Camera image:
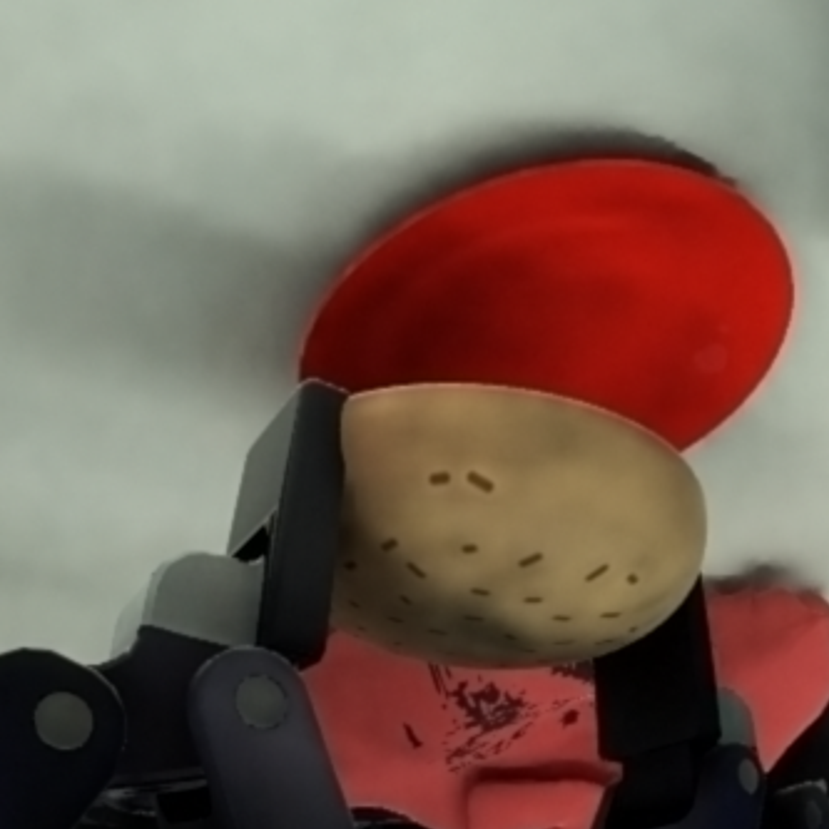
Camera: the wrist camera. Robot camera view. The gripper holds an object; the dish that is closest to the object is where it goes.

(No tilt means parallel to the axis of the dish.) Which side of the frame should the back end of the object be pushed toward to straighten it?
Right
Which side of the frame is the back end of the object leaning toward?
Left
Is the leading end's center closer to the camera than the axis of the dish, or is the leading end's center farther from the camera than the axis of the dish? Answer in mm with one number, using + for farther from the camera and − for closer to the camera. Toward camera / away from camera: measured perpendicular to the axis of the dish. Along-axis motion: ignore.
-15.7
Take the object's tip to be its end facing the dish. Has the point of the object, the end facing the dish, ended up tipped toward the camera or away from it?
Toward the camera
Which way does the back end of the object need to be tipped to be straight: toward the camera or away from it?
The back end needs to be tipped toward the camera.
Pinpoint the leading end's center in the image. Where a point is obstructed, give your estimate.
(483, 498)
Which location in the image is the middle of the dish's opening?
(558, 380)
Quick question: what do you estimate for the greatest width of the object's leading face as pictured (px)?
424 px
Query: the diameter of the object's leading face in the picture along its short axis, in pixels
194 px
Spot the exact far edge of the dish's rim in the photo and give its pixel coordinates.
(575, 487)
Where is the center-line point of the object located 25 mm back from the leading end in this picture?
(467, 653)
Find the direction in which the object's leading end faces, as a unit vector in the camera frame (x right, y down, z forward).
[0.15, -0.80, 0.58]
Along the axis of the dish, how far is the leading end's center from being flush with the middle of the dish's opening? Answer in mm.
30.6 mm
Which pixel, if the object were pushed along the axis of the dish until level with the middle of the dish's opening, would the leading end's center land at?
(455, 352)
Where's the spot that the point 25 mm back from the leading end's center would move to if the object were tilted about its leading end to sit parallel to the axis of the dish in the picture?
(510, 648)
